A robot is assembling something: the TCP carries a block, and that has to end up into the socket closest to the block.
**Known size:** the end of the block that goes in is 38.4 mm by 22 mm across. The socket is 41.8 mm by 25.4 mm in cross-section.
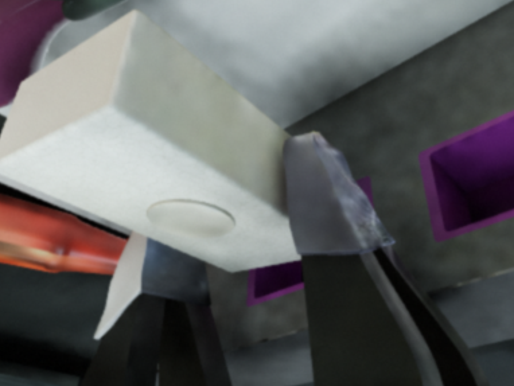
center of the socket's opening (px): x=306, y=242
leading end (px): x=285, y=227
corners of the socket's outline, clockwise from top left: x=257, y=229, x=361, y=183, x=369, y=259, x=253, y=299
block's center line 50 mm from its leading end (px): x=149, y=146
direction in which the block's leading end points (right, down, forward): [0.57, 0.40, 0.72]
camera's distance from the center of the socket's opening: 15.1 cm
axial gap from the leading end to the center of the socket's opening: 11.6 mm
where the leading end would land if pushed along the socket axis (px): x=310, y=243
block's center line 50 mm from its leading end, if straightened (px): x=142, y=135

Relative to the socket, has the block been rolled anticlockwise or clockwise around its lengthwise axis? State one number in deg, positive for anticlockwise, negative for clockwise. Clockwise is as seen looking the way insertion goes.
-7

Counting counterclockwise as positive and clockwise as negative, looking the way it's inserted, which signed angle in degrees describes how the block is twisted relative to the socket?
-7°

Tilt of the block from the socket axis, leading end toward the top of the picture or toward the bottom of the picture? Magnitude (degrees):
up, 1 deg

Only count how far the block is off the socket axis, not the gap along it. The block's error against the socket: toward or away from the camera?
Toward

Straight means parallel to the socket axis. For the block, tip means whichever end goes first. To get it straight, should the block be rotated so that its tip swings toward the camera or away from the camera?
Toward the camera

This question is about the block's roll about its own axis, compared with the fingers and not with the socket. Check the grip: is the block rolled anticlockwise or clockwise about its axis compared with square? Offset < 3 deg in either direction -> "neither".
clockwise
